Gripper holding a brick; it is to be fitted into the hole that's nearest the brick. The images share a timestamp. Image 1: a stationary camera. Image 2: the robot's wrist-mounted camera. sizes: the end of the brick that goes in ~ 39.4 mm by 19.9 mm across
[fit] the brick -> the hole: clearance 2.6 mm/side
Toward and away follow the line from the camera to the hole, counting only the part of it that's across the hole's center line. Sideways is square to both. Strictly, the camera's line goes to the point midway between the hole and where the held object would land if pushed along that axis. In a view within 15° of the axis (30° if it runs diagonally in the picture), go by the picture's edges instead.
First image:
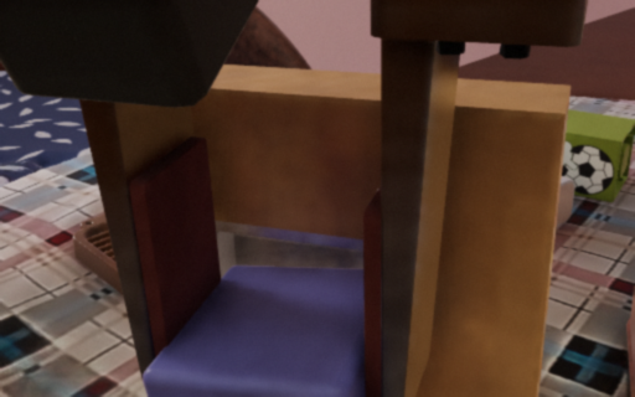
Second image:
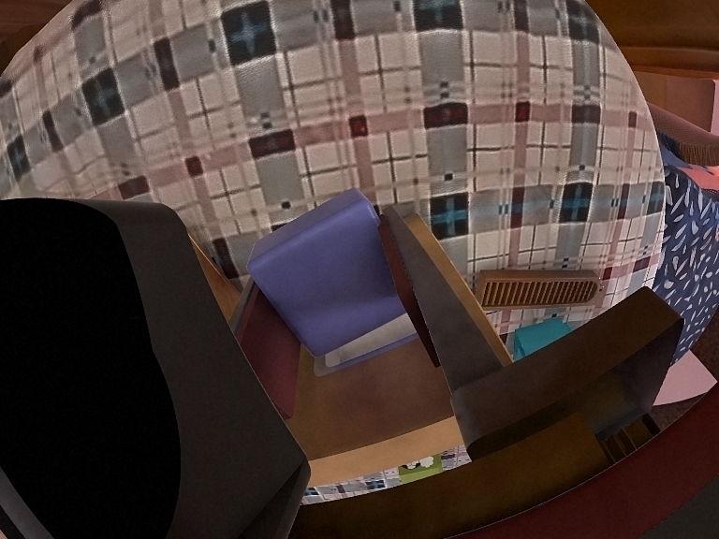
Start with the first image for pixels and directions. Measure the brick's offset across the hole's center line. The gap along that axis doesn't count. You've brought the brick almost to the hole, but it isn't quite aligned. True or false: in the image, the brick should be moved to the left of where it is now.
True

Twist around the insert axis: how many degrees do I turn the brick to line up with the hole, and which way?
7°, clockwise

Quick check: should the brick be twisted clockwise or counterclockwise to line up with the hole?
clockwise

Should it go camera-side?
No.

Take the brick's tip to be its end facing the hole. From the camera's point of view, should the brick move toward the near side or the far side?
Toward the far side.

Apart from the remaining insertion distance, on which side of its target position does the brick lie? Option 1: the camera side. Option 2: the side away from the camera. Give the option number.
1

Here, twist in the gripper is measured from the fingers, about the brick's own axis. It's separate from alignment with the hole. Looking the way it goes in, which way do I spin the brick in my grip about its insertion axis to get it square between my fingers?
Clockwise

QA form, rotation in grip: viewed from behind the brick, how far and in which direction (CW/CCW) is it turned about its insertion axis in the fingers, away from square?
8° CCW

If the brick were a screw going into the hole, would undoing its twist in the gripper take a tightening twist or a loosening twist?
It would take a tightening twist of 8 degrees.

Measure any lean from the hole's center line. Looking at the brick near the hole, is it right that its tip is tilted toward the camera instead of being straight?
Yes
